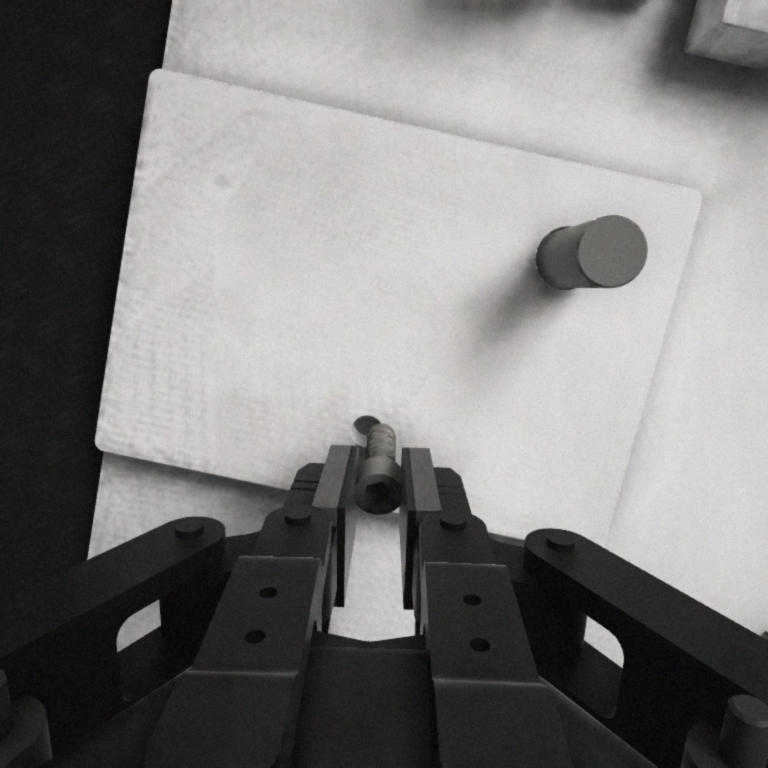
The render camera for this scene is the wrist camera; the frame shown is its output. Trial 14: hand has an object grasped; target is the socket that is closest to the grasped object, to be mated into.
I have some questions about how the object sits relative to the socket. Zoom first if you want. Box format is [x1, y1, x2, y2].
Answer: [310, 370, 440, 500]
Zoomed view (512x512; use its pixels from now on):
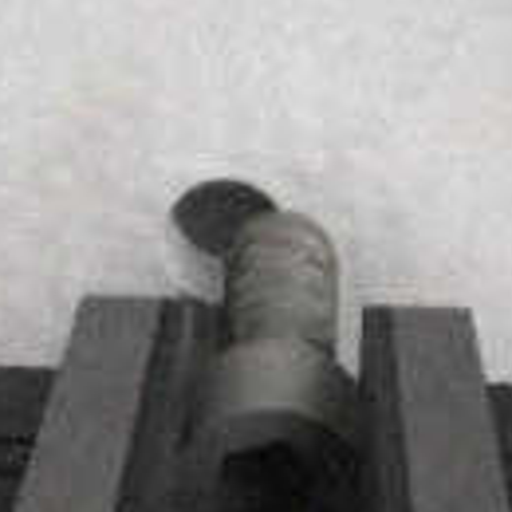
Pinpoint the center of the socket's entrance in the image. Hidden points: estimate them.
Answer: x=223, y=242
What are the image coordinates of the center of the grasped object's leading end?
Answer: x=282, y=258
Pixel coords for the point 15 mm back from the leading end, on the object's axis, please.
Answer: x=276, y=375
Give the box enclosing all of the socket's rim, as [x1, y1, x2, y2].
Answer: [161, 181, 286, 303]
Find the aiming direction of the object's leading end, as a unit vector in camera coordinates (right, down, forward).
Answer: [0.03, -0.44, 0.90]
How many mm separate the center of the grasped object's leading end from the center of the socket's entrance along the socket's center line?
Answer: Can't tell exactly when looking along the axis: roughly 0 to 17 mm. A look from the side would settle it.
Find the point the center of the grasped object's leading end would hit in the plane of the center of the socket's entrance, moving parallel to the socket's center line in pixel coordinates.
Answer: x=283, y=249
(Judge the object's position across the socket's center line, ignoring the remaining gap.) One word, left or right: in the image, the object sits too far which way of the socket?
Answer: right
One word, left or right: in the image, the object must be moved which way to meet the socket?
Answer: left
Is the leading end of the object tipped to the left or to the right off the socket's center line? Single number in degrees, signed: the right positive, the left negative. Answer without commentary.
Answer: +1
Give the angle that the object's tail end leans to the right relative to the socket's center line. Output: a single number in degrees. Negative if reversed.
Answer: -1
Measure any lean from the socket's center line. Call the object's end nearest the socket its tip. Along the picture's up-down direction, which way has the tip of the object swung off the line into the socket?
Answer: Upward
